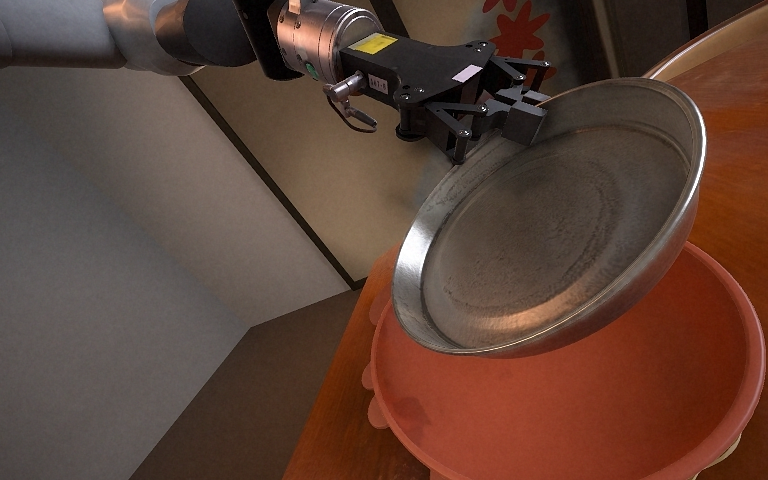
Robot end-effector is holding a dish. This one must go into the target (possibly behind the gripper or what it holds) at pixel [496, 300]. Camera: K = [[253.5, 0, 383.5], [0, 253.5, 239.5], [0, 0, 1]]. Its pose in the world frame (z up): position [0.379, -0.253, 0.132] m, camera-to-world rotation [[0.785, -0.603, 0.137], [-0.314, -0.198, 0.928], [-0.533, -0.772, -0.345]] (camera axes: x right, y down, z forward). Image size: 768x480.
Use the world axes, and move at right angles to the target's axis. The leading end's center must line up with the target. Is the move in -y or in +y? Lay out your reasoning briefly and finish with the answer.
Move right ≈ -20.0 mm, along [0.87, -0.50, 0.00]
Move away from the camera ≈ -16.7 mm, along [0.50, 0.87, 0.00]
y: -20.0 × -0.5 + -16.7 × 0.87 = -4.5 mm
Final answer: -y
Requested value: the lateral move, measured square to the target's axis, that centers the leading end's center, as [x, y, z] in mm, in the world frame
[-25.6, -4.4, 0.0]
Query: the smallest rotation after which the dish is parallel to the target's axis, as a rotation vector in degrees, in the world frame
[4, 19, 0]
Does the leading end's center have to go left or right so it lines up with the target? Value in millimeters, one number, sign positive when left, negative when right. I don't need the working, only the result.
20.0
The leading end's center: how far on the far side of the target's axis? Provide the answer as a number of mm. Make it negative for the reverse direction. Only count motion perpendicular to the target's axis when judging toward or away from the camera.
16.7
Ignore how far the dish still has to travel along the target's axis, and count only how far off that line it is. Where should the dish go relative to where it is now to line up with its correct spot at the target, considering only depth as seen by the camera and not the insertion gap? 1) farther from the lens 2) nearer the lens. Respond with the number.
2
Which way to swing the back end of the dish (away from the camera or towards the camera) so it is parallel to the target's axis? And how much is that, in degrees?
7° away
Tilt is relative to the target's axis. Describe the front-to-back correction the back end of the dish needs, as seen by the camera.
Leaning away from the camera
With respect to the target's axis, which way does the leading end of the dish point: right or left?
right
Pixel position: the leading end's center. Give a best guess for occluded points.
(508, 232)
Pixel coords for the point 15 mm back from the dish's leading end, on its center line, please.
(489, 216)
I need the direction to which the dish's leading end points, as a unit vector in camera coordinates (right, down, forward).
[0.78, 0.54, 0.31]
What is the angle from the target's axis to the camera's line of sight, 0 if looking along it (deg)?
47
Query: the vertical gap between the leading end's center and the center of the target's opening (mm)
24.6
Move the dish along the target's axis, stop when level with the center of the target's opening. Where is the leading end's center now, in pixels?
(524, 267)
